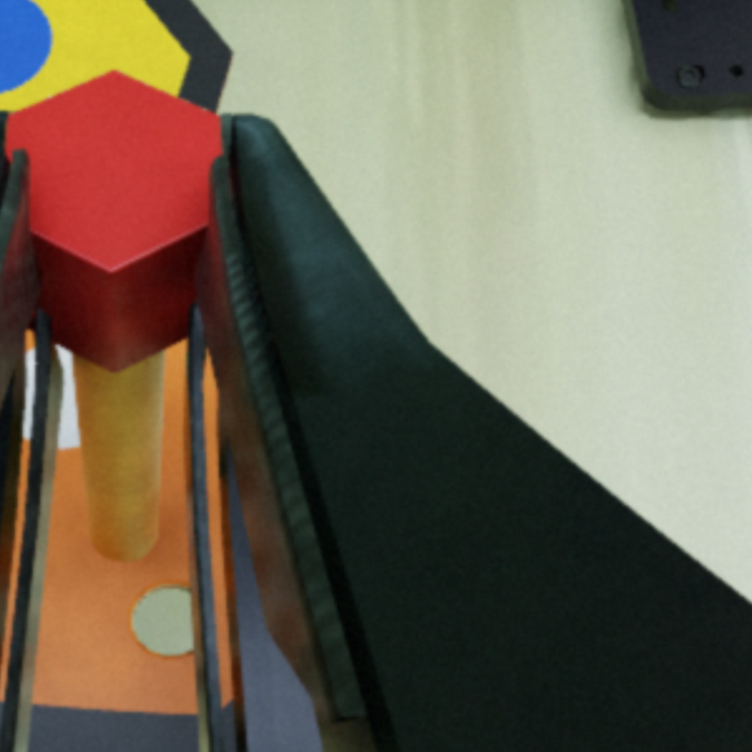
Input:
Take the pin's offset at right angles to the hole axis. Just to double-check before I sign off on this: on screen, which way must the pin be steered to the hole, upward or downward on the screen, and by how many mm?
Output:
Downward, 8.9 mm
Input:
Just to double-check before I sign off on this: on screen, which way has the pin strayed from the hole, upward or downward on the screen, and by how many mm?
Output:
Upward, 8.9 mm
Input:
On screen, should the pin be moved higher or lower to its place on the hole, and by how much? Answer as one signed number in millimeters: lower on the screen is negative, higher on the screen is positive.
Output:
-8.9 mm
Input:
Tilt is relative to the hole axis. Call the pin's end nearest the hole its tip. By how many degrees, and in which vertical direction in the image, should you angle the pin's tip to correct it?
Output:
4° up
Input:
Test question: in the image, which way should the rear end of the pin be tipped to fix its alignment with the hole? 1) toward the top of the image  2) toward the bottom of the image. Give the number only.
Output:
2
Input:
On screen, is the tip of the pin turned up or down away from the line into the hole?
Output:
down
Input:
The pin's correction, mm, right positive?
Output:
5.5 mm
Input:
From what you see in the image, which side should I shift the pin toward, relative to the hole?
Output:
The right
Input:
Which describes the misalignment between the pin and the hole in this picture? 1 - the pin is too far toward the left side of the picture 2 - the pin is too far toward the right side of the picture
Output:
1
